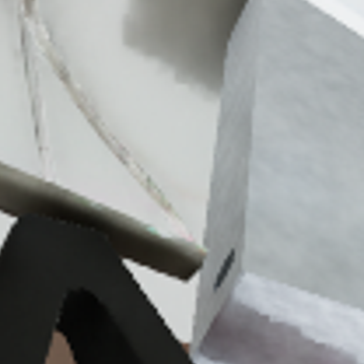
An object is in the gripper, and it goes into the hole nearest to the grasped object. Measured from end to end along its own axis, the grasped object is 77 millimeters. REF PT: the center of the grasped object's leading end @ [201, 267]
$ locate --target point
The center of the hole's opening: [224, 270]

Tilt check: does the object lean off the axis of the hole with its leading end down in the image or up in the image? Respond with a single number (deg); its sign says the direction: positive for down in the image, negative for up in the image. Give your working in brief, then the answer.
Leading end at [201, 267]
30 mm back along its center line: [22, 202]
If it were straight, that would be at [20, 207]
The difference has a component of 5.2 px up in the image
At about 6.58 px/mm, that's 5.2 / 6.58 = 0.8 mm
Its tail end leans asin(0.8 / 30) = 2° that way, so its leading end points down in the image
So: 2
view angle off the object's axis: 75°
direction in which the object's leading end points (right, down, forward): [0.92, 0.36, 0.17]
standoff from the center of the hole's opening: 3.9 mm
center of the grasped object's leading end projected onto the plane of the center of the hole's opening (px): [225, 275]
